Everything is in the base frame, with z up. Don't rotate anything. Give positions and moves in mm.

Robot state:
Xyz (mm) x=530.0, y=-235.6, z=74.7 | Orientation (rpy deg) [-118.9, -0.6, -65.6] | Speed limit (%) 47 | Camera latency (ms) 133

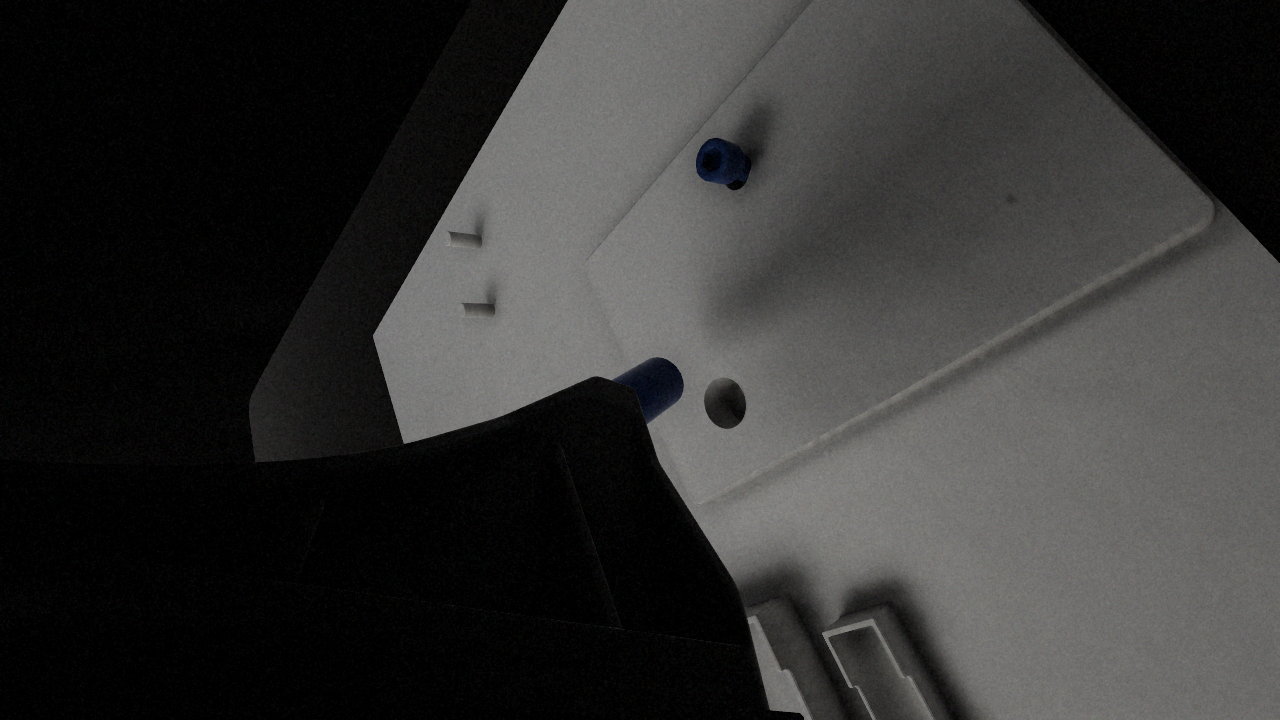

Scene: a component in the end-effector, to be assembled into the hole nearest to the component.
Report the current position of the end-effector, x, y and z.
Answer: x=530.0, y=-235.6, z=74.7

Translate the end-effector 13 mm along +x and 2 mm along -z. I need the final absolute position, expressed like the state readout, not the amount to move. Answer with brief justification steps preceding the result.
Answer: Now at x=530.0, y=-235.6, z=74.7
Move by x=13.0, y=0.0, z=-2.0
x: 530.0 + 13.0 = 543.0
y: -235.6 + 0.0 = -235.6
z: 74.7 - 2.0 = 72.7
Final answer: x=543.0, y=-235.6, z=72.7
